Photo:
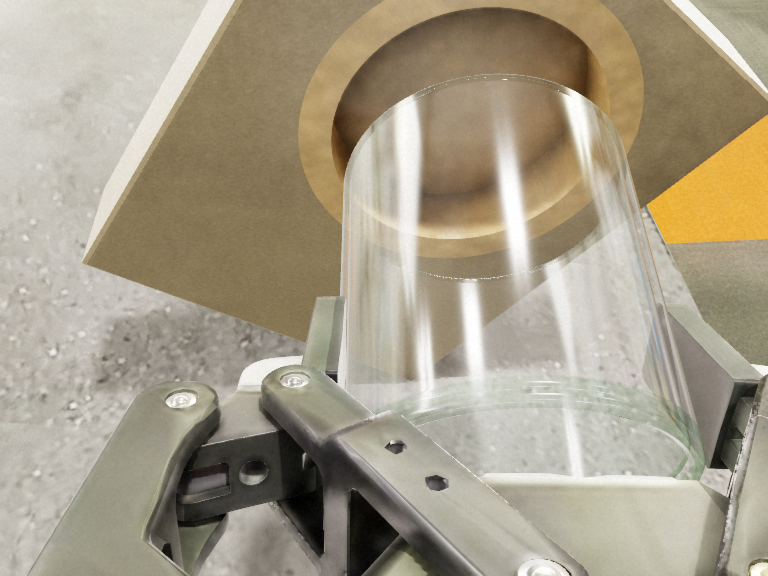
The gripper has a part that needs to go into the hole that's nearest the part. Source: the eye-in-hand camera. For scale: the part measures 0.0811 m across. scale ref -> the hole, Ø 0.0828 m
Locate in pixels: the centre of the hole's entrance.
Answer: (470, 141)

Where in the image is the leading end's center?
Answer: (481, 191)

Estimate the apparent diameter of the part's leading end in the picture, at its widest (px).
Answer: 282

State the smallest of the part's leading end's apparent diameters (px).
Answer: 205

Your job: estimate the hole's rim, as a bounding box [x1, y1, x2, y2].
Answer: [331, 7, 609, 239]

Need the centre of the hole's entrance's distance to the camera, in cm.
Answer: 20.4 cm

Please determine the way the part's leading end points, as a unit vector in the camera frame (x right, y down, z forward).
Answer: [0.02, -0.78, 0.62]

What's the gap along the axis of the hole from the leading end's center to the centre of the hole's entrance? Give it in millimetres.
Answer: 14.4 mm

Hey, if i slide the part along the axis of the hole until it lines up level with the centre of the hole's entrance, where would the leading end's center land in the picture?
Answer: (473, 160)

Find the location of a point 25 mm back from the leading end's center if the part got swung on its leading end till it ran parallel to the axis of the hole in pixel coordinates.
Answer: (497, 253)

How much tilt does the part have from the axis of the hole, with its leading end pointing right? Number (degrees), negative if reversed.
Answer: 5

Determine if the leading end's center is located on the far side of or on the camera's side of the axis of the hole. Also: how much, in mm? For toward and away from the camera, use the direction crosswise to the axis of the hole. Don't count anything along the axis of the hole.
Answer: 7.6 mm to the far side

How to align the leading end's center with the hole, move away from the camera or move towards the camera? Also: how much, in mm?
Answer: 7.6 mm towards
